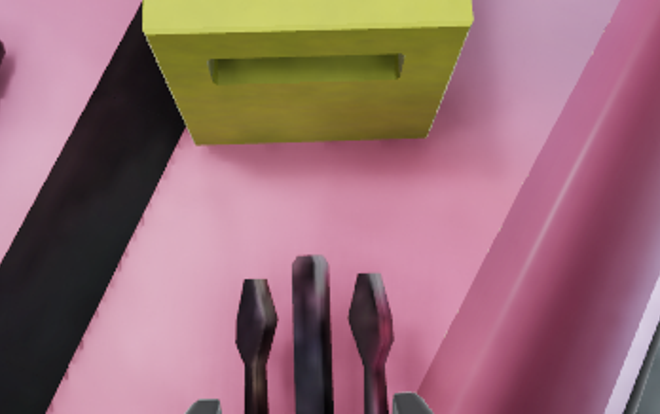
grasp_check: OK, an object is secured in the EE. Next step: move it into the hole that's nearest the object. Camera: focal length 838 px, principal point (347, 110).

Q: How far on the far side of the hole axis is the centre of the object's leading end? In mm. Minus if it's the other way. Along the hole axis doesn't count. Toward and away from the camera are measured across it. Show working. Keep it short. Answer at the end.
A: Leading end at (309, 255), hole at (306, 69)
Gap along the axis ≈ 22.8 mm
Pushed straight in, it lands at (305, 91)
Its miss has a component of 21.5 px further from the camera
Scale that way ≈ 2.79 px/mm
Offset = 21.5 / 2.79 = 7.7 mm
Answer: 7.7

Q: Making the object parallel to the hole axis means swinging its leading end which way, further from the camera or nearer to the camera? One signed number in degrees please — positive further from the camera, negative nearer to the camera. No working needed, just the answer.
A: 7

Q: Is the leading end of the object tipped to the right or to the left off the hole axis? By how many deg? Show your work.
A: Leading end at (309, 255)
10 mm back along its center line: (312, 335)
If it were straight, that would be at (312, 335)
The difference has a component of 0.1 px to the left
At about 7.93 px/mm, that's 0.1 / 7.93 = 0.0 mm
Its back end leans asin(0.0 / 10) = 0° that way
Answer: 0°

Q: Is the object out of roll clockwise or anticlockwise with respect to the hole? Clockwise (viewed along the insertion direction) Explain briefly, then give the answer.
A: Across its leading end, its midline runs from (295, 256) to (324, 254)
Matched to the hole, that would run from (293, 256) to (326, 254)
So it's rolled about 27° anticlockwise
Answer: Anticlockwise

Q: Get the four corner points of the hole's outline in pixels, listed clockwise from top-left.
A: (205, 59), (405, 53), (399, 79), (213, 85)

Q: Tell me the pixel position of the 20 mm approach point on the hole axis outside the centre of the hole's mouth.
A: (311, 221)

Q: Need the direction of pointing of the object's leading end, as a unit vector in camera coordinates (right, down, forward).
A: [-0.04, -0.98, 0.22]
